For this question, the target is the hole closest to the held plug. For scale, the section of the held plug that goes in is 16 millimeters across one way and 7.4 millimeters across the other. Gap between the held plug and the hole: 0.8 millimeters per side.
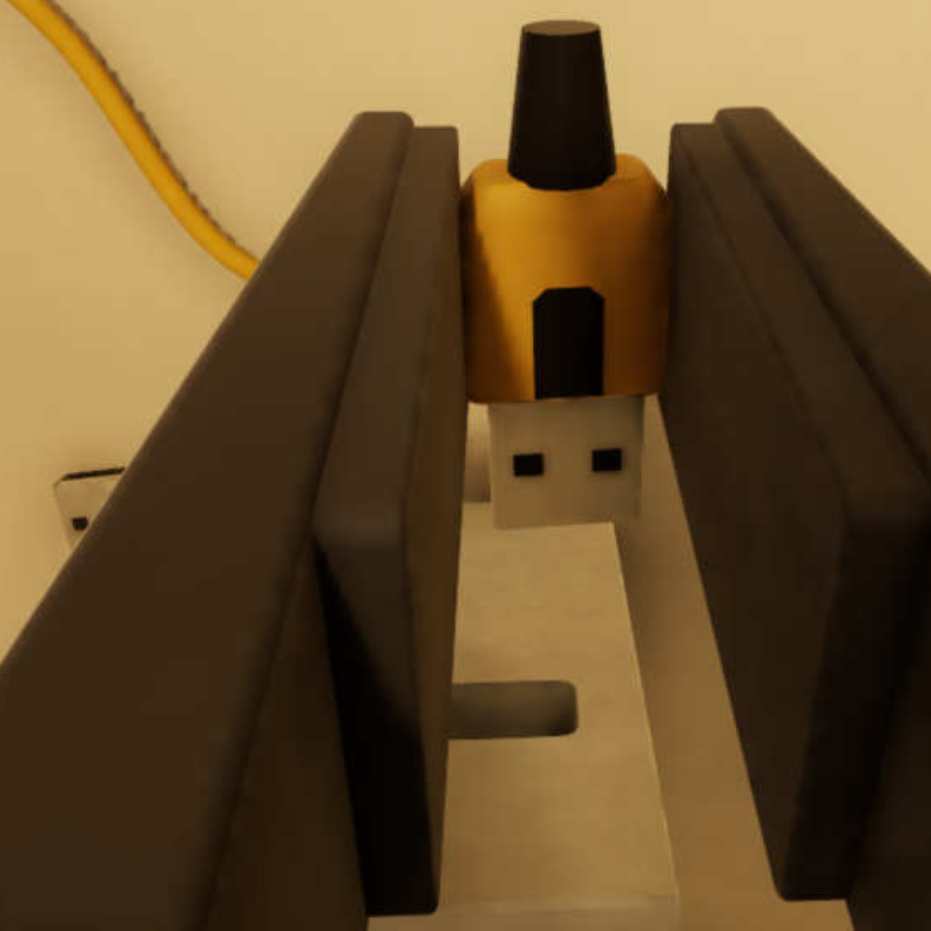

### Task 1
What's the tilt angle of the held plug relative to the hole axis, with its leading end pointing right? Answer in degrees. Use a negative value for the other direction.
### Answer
0
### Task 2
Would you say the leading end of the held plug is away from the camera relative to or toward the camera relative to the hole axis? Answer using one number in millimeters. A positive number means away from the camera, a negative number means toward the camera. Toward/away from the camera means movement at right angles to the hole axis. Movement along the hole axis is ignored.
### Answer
-18.2
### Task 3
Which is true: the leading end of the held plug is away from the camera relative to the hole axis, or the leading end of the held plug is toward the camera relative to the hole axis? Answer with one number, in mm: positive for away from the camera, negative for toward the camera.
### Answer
-18.2
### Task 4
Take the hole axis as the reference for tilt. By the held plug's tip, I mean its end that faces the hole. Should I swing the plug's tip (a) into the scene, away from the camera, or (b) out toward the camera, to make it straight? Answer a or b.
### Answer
b
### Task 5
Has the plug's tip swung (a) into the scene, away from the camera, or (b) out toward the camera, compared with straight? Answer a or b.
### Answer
a
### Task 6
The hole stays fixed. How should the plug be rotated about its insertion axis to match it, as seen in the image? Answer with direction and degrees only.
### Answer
clockwise 3 degrees
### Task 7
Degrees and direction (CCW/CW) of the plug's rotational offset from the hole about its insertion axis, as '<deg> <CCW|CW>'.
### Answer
3 CCW
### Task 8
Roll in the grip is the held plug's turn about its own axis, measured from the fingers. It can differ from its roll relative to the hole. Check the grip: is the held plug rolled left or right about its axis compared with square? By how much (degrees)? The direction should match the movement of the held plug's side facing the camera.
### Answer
Right, 3°
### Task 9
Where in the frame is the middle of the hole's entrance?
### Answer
[497, 709]
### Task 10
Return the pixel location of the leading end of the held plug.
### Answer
[565, 509]
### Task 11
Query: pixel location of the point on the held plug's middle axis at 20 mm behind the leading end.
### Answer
[563, 289]
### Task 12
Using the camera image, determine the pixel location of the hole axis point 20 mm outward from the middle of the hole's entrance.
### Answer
[491, 547]
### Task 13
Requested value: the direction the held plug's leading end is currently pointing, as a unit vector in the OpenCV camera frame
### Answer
[0.02, 0.91, 0.42]
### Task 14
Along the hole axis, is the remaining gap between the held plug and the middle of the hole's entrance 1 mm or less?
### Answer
No
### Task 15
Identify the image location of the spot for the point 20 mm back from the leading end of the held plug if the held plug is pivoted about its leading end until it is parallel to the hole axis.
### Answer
[562, 275]
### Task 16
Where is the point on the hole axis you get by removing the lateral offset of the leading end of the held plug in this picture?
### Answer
[487, 420]
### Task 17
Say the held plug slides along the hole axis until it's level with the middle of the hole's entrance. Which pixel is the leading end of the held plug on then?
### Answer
[569, 843]
